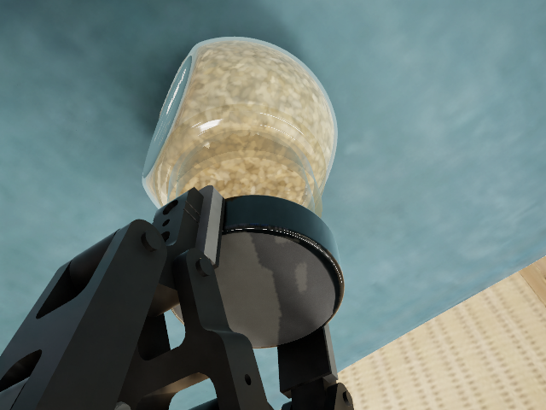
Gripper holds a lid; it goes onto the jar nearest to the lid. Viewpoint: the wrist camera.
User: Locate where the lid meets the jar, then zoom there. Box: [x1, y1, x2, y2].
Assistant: [160, 90, 420, 350]
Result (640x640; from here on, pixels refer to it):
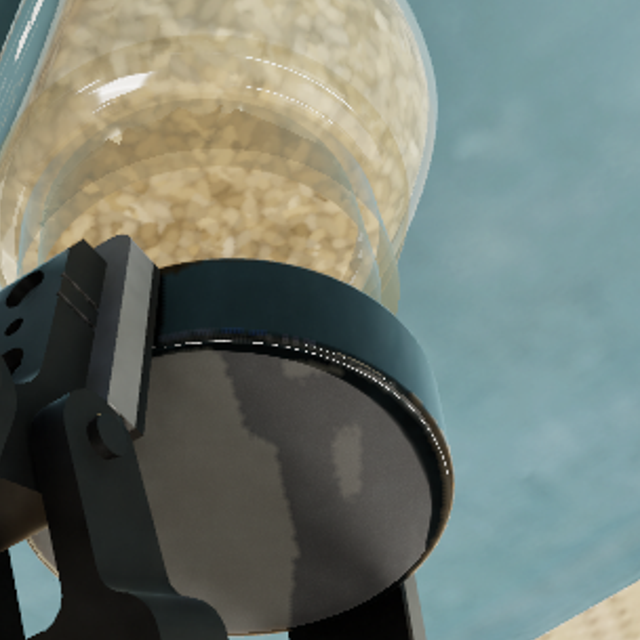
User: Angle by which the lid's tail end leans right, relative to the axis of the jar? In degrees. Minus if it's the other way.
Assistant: -6
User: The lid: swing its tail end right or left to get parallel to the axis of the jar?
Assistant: Right
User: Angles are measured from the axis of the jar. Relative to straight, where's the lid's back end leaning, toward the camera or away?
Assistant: It's leaning toward the camera.
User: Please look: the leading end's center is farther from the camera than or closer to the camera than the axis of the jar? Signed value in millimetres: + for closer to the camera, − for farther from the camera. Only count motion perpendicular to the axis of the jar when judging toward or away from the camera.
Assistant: -16.8
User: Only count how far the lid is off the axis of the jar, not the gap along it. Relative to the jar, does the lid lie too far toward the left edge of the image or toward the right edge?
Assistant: It lies too far toward the right edge.
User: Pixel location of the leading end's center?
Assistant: (235, 420)
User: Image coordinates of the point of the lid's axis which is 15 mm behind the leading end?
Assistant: (233, 489)
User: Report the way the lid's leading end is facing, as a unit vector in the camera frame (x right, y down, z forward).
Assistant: [-0.01, -0.60, 0.80]
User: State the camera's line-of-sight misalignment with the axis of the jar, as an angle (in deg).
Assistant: 40°
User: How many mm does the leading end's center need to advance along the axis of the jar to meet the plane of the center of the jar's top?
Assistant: 7.5 mm
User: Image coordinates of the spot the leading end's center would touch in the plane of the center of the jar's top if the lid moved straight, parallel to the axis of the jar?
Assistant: (231, 388)
